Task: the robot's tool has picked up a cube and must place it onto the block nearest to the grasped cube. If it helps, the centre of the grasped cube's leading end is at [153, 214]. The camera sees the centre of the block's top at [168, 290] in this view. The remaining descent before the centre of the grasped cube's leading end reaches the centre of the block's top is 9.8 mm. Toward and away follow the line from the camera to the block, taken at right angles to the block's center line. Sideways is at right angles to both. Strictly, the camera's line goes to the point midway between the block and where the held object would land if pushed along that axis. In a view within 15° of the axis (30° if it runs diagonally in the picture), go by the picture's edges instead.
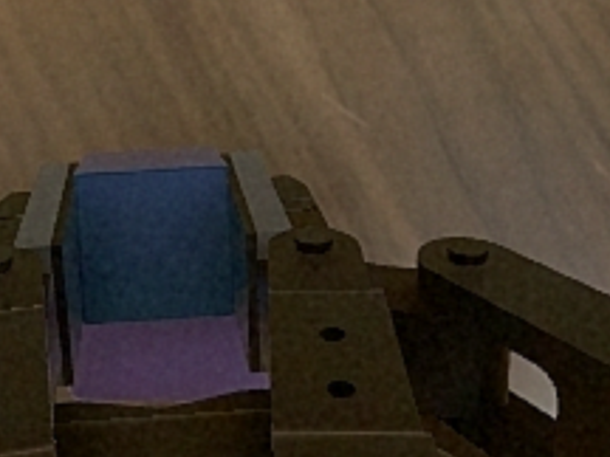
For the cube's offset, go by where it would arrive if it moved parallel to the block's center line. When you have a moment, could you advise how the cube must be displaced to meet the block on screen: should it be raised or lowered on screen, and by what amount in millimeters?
Lowered, 12.0 mm

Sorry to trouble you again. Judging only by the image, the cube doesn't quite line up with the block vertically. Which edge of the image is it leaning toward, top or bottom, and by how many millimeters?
Top, 12.0 mm

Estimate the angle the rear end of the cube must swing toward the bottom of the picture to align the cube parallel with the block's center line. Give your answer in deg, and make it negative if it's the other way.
-12

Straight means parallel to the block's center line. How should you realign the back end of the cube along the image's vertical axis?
Tilt it up

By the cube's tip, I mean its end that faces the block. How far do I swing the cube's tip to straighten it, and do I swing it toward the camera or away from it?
23°, toward the camera

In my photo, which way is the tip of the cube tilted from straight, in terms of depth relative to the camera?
Away from the camera

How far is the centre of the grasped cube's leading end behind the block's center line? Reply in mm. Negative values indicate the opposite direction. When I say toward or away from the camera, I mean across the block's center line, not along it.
6.0
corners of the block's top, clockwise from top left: [72, 192], [268, 183], [275, 399], [67, 398]
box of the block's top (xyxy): [67, 183, 275, 399]
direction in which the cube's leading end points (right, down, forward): [-0.04, -0.09, 1.00]
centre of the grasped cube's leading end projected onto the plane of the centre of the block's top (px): [165, 222]
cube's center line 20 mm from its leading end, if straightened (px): [122, 196]
